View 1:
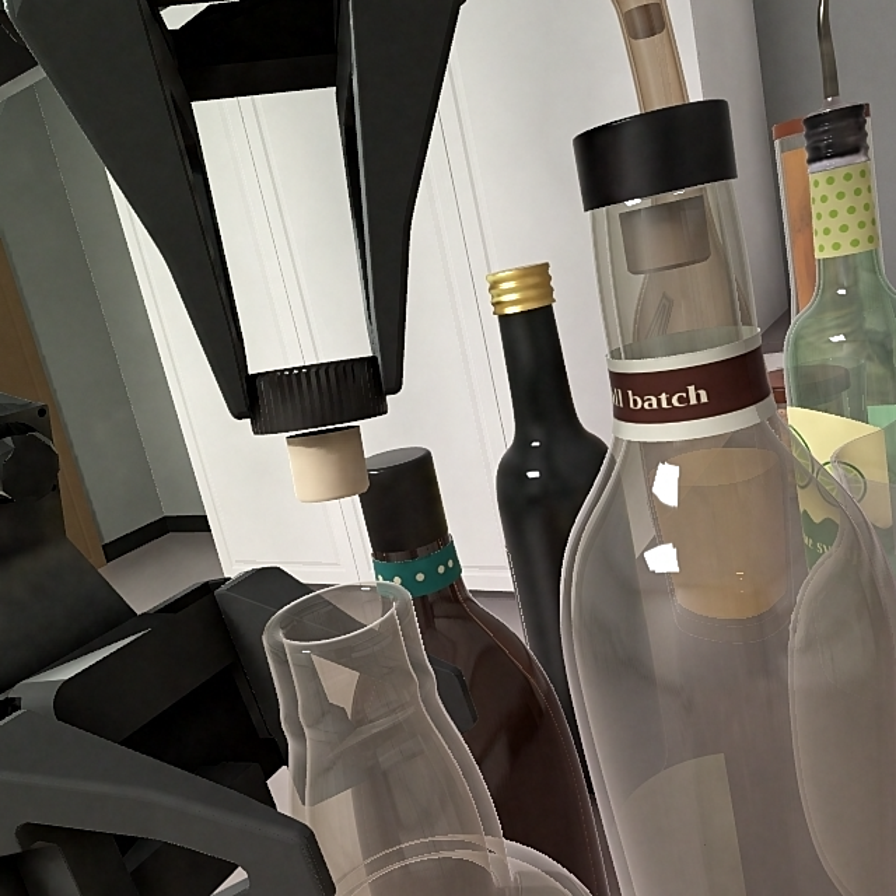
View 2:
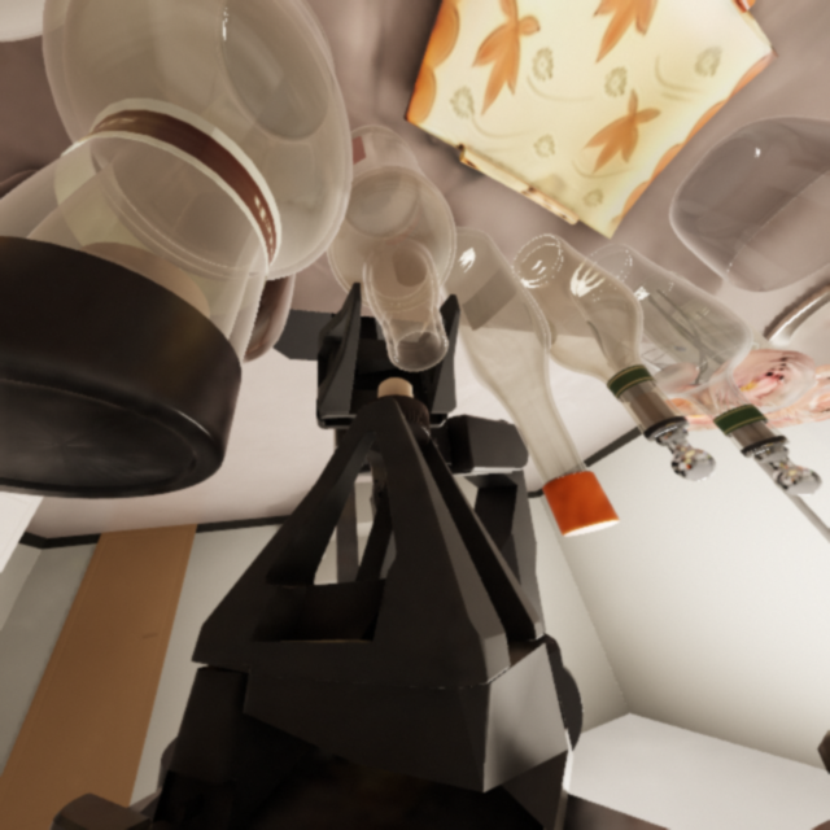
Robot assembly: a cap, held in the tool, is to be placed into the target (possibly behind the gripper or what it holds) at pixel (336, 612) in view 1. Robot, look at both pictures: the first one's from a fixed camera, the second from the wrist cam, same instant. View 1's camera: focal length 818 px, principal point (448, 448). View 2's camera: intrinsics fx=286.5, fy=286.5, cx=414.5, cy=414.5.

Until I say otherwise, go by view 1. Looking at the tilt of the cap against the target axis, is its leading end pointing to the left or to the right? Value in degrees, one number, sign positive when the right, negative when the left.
-5

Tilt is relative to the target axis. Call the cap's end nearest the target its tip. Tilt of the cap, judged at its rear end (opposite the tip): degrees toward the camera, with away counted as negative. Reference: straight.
-6°

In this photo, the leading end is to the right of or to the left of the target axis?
right

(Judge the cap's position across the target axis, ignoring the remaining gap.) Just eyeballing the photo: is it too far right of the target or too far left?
It's too far right.

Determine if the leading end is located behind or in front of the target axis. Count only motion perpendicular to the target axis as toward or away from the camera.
behind

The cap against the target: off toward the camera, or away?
away

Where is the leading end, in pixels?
(333, 495)

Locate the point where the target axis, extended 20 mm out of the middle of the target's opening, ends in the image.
(311, 518)

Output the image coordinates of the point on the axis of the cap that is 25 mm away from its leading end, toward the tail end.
(313, 376)

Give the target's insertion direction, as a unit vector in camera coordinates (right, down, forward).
[0.21, 0.95, 0.22]

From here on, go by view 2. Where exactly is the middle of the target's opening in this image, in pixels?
(418, 350)

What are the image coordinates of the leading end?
(395, 388)

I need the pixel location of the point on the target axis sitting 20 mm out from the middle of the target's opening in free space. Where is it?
(426, 381)

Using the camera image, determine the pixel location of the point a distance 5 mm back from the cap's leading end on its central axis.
(395, 396)

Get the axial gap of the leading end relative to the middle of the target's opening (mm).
19.9 mm

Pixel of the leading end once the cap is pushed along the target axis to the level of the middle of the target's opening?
(390, 357)

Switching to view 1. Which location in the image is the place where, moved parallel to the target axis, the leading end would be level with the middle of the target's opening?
(355, 582)

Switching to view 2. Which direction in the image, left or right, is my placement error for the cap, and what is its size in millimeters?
Left, 14.6 mm

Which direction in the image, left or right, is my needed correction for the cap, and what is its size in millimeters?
Right, 14.6 mm
